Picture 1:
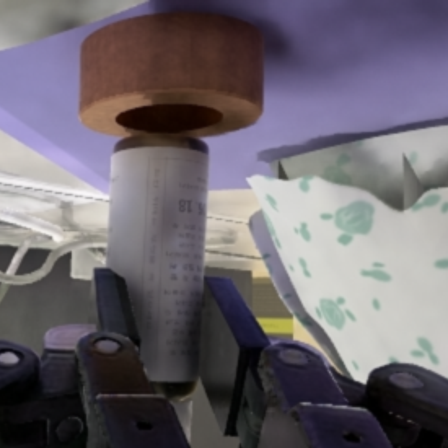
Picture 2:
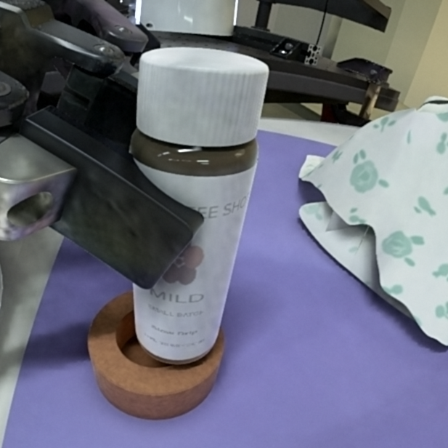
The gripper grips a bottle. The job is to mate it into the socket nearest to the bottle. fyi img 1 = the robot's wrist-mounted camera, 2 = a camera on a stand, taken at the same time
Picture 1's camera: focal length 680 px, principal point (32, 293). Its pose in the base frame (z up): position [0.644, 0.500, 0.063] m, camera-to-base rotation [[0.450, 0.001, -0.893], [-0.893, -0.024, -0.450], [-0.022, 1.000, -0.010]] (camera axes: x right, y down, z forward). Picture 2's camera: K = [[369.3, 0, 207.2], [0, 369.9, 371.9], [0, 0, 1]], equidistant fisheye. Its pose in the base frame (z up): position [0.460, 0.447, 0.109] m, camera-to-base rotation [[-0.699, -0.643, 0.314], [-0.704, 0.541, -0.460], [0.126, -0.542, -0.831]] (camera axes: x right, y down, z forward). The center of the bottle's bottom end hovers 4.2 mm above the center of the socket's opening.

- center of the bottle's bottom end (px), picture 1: (160, 142)
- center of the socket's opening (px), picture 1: (168, 118)
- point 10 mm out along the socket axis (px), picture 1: (167, 160)
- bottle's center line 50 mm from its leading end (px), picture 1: (150, 344)
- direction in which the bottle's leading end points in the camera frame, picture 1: [0.05, -1.00, 0.01]
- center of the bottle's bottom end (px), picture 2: (176, 333)
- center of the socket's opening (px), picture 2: (156, 333)
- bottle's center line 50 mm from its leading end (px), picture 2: (190, 182)
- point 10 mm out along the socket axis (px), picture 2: (156, 312)
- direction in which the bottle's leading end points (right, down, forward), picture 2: [-0.12, 0.52, 0.85]
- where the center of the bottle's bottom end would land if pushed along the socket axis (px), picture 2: (175, 341)
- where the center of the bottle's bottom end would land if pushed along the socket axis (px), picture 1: (161, 126)
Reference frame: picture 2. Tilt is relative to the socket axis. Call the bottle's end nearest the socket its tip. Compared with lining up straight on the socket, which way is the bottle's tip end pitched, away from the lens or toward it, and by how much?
Away from the lens, 2°
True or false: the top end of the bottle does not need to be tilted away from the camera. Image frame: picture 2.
False
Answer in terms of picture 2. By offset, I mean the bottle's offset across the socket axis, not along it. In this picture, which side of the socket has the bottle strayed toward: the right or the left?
It has strayed toward the right.
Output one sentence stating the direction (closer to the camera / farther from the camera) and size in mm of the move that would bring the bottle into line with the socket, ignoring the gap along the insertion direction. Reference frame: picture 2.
Move it 2.7 mm farther from the camera.
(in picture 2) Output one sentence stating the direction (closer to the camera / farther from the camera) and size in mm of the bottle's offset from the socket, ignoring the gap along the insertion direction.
The bottle is 2.7 mm closer to the camera.
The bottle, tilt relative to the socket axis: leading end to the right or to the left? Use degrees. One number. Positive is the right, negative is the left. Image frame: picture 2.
1
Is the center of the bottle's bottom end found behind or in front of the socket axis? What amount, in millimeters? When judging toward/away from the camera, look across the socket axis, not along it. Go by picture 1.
behind, 6.5 mm
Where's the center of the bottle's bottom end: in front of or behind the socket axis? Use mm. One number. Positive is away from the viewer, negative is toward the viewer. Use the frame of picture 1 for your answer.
6.5
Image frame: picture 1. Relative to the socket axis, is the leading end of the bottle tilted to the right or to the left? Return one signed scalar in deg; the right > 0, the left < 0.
2
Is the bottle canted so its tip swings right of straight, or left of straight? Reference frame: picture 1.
Right
